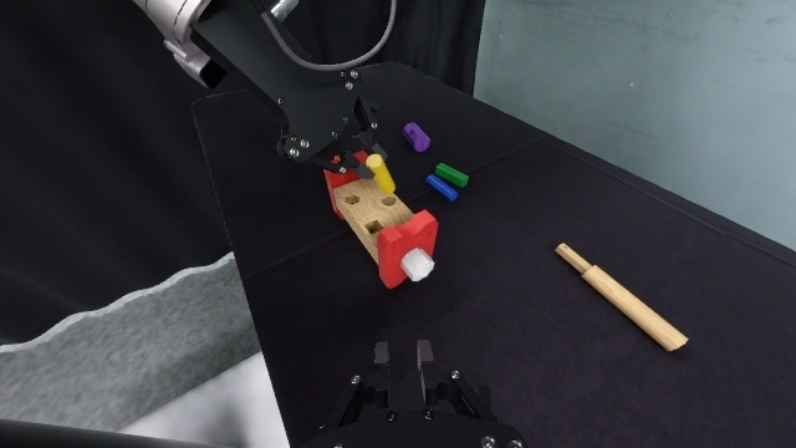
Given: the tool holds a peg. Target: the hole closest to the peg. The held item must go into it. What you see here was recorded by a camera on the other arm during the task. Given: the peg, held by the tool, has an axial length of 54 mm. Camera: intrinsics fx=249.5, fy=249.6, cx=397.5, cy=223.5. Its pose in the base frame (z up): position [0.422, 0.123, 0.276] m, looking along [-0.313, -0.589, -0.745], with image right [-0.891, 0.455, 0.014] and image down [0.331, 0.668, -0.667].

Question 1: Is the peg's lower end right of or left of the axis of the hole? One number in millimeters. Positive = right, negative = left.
-0.1
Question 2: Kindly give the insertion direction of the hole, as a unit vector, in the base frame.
[0.00, 0.00, -1.00]
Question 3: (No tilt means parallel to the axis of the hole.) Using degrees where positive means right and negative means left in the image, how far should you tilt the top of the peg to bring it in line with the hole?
14°
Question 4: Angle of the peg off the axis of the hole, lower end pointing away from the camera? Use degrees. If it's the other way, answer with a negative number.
21
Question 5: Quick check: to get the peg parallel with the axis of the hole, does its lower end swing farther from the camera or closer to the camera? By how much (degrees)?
closer, 21°
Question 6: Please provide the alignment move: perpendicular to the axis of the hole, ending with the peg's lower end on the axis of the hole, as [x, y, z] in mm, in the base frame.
[1.2, 2.8, 0.0]
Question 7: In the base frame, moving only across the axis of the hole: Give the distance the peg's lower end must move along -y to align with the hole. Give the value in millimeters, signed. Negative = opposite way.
-2.8
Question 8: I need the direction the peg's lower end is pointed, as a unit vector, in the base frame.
[-0.37, -0.21, -0.90]
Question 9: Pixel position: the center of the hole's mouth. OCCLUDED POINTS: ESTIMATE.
(388, 200)
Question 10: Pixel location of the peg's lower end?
(388, 188)
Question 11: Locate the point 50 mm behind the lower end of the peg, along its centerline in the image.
(374, 163)
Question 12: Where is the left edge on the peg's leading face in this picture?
(381, 189)
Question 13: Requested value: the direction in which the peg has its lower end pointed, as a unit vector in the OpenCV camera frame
[0.22, 0.34, 0.91]
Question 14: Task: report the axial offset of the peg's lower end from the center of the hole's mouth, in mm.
16.4 mm
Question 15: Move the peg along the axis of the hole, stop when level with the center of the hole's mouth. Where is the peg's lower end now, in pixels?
(388, 199)
